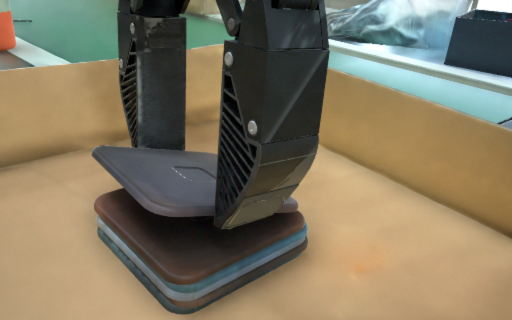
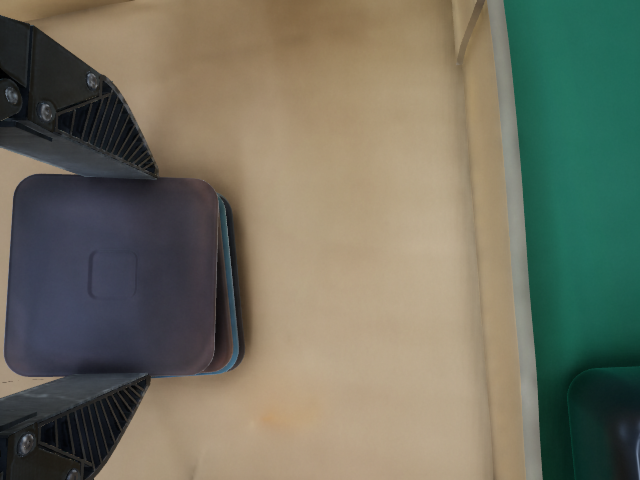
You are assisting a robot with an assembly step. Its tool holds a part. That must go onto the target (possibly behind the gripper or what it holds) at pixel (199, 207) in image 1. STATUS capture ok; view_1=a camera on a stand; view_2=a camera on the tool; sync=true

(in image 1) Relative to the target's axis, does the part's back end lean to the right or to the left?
right
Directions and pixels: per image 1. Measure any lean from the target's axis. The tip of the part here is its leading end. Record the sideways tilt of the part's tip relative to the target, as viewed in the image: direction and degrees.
Left, 10.9°
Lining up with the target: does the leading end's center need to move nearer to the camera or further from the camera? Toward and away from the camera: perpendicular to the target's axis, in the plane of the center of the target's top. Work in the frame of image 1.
nearer
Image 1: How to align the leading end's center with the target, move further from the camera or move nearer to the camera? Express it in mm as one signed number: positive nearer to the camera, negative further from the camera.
3.7
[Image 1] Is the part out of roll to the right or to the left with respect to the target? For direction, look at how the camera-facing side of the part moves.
left
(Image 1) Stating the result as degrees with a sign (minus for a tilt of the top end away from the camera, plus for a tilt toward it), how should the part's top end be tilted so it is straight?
+10.5°
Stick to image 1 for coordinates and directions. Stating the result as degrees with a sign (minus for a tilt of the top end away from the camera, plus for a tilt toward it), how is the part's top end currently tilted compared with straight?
-10.5°
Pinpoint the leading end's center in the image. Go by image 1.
(194, 180)
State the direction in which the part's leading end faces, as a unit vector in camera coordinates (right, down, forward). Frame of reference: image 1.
[-0.24, 0.94, 0.23]
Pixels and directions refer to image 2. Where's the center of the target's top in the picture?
(134, 284)
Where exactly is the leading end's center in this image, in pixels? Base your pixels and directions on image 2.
(115, 274)
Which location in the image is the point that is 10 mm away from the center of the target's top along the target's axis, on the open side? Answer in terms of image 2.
(120, 286)
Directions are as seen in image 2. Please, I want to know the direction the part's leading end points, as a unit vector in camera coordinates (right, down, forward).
[-0.10, 0.08, 0.99]
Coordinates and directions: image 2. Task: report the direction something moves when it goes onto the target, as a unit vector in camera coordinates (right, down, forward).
[0.16, 0.02, 0.99]
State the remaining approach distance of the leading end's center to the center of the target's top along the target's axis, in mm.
11.9 mm
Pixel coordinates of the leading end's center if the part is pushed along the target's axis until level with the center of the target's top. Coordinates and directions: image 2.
(132, 272)
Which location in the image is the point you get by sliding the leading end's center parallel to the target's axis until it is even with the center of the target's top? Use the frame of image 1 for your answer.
(193, 202)
